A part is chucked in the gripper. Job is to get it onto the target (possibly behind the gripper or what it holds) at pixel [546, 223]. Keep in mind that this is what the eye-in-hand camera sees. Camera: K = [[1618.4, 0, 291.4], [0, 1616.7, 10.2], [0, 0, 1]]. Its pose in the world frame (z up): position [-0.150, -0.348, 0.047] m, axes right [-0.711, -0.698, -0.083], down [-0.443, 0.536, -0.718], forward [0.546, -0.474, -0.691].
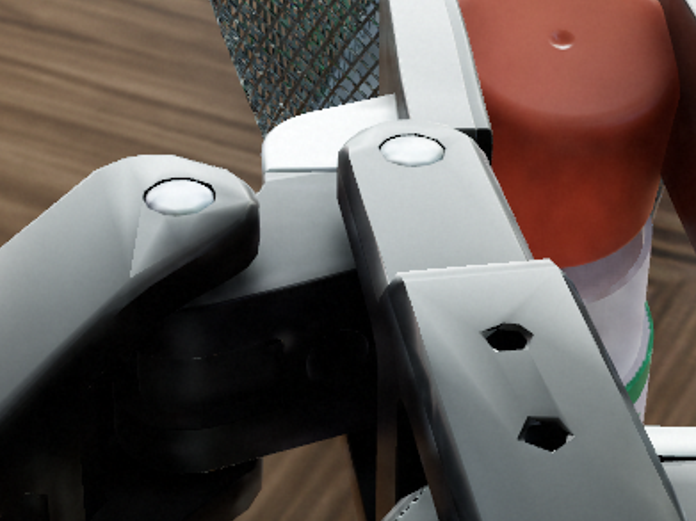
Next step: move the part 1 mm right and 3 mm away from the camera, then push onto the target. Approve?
Not yet. That move goes the wrong way. Tilt the part's tail end 6 deg left, pivoting on its leading end. Move the part 1 mm right and 3 mm towards the camera. Then push it straight on.

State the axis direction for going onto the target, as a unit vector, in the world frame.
[0.00, 0.00, -1.00]

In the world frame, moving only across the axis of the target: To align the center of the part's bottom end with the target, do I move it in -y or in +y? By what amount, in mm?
+y, 2 mm

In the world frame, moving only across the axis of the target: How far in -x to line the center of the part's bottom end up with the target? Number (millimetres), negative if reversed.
3

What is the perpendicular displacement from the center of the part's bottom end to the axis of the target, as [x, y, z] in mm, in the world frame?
[-2.8, 1.6, 0.0]

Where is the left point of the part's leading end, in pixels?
x=418, y=159

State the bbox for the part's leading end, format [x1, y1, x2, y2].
[418, 84, 655, 270]

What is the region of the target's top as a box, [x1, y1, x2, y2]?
[441, 144, 652, 309]

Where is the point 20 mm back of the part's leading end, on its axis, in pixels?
x=559, y=49

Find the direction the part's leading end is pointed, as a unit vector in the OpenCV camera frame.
[-0.01, 0.70, 0.71]

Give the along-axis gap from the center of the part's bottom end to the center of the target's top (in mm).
5 mm

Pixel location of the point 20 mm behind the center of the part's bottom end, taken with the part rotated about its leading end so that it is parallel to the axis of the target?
x=540, y=45
